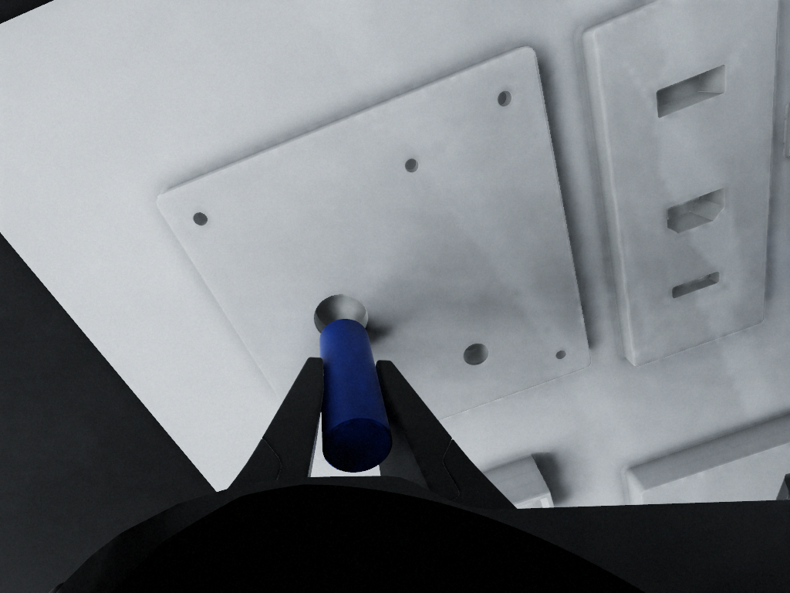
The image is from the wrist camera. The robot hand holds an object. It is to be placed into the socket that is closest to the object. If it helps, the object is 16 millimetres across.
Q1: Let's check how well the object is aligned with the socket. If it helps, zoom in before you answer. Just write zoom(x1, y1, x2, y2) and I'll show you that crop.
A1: zoom(250, 230, 470, 450)
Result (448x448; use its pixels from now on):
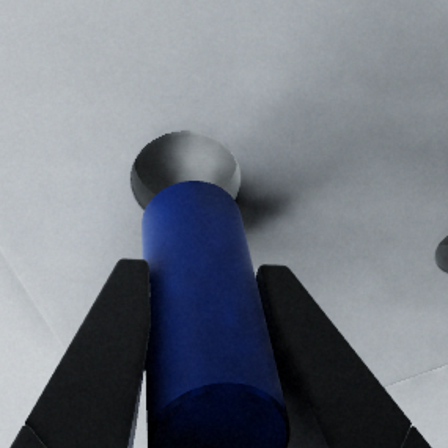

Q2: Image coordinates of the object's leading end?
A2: (191, 223)

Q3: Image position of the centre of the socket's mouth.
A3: (185, 180)

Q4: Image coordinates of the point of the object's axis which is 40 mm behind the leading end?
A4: (213, 389)

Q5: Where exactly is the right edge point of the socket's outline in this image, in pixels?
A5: (240, 179)

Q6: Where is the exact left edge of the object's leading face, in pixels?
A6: (141, 225)

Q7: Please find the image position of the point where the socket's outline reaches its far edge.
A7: (186, 226)

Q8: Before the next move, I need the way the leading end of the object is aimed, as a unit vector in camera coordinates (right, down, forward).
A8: [-0.17, -0.41, 0.90]

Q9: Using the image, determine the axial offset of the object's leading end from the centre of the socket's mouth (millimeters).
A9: 2.3 mm

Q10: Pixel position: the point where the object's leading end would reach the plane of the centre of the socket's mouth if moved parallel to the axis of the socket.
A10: (191, 216)

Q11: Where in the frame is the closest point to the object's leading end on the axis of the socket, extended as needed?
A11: (185, 187)

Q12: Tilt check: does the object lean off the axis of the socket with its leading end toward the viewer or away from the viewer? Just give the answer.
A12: away

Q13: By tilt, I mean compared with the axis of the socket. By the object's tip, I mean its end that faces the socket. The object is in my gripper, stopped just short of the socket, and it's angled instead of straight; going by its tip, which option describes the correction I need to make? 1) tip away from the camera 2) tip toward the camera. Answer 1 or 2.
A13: 2

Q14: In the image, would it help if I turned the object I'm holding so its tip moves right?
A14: Yes

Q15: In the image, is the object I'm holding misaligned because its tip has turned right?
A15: No

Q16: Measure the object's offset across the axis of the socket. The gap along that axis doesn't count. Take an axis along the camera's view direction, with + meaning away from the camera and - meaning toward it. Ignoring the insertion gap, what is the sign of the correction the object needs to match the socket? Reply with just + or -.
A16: -

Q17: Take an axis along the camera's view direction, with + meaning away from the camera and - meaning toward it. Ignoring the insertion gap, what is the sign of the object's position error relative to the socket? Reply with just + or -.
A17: +
